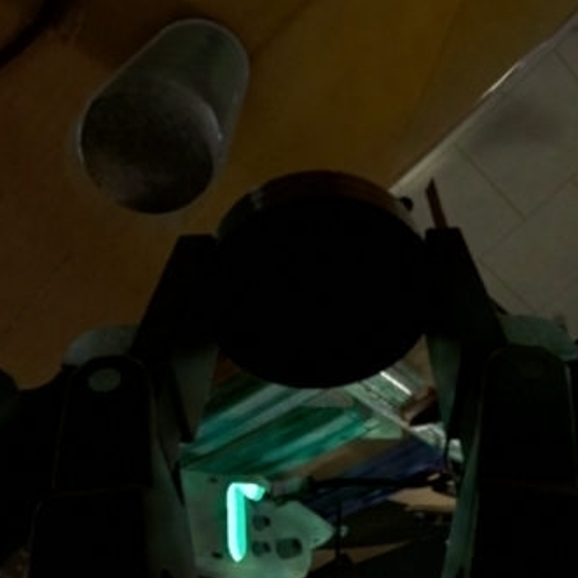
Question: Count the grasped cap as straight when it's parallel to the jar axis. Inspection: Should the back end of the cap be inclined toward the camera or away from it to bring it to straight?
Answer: The back end should be inclined 4.6° away from the camera.
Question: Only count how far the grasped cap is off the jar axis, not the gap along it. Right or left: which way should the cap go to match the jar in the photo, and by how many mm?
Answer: Left, 44.6 mm
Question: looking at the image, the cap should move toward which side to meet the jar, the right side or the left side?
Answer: the left side
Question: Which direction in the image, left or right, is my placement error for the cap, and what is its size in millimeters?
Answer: Right, 44.6 mm
